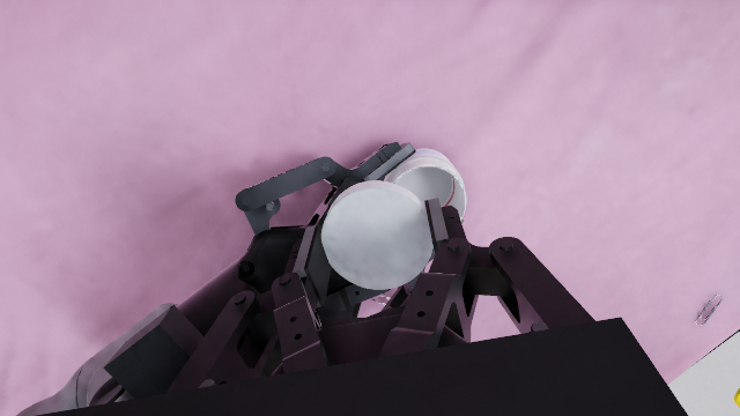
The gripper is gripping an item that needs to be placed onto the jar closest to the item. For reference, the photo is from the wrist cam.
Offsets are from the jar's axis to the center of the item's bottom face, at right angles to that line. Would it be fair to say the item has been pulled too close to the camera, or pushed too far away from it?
pushed
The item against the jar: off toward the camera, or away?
away
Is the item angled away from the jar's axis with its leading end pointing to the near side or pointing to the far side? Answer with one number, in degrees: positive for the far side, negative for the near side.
-3
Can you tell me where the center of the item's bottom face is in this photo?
[378, 230]
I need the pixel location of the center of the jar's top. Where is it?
[425, 203]
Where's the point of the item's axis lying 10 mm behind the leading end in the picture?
[376, 238]
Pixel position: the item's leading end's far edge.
[384, 277]
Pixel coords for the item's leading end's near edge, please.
[370, 179]
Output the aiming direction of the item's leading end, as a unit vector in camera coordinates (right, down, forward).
[0.09, -0.35, 0.93]
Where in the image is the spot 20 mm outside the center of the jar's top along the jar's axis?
[429, 214]
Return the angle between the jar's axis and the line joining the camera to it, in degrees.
17
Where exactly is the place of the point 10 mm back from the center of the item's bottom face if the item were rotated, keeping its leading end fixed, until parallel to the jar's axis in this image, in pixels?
[377, 237]
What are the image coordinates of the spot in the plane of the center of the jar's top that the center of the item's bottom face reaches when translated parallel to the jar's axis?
[378, 214]
